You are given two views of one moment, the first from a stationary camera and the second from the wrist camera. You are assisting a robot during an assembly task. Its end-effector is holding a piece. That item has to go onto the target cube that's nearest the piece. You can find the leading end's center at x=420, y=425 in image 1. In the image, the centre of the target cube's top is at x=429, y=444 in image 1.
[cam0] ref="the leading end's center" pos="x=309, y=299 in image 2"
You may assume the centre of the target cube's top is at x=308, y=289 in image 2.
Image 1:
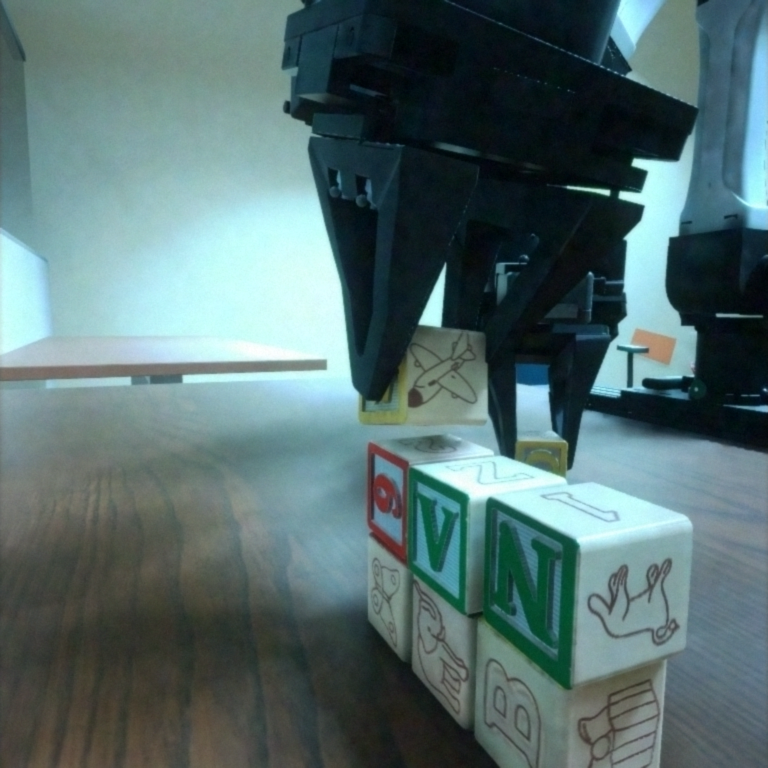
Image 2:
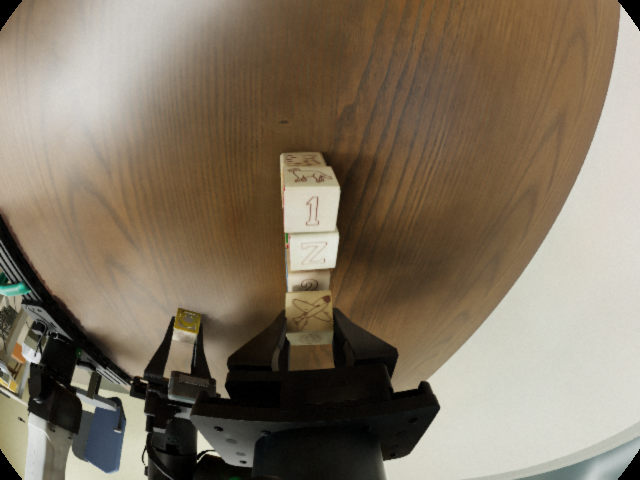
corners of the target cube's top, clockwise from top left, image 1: x=367, y=439, x=447, y=432, x=496, y=450, x=406, y=460
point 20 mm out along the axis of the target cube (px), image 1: x=430, y=381
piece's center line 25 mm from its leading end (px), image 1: x=421, y=348
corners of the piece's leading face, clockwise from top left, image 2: x=285, y=290, x=330, y=289, x=329, y=307, x=290, y=309
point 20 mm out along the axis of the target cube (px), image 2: x=312, y=311
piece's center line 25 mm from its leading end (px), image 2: x=310, y=332
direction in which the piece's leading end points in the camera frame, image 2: [-0.04, -0.77, 0.64]
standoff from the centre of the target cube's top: 5.2 mm
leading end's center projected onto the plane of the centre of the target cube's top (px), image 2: x=308, y=294
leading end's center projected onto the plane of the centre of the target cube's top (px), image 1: x=420, y=440

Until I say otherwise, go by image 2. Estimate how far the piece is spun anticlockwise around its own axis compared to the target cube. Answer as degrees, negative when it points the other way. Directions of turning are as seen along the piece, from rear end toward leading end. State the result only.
5

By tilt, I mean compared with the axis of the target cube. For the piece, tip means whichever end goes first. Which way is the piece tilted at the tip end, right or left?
Right

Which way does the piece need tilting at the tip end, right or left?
Left

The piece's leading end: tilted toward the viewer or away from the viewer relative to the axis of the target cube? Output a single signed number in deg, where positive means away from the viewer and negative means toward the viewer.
-10

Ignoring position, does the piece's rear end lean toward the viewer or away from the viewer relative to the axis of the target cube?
away

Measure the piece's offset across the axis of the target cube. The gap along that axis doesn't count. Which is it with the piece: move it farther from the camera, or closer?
Move it closer to the camera, 6.1 mm.

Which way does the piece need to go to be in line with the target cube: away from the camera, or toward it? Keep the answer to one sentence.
It needs to go toward the camera.

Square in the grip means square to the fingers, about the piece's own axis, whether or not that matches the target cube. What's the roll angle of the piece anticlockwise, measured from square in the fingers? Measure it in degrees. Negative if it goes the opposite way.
1
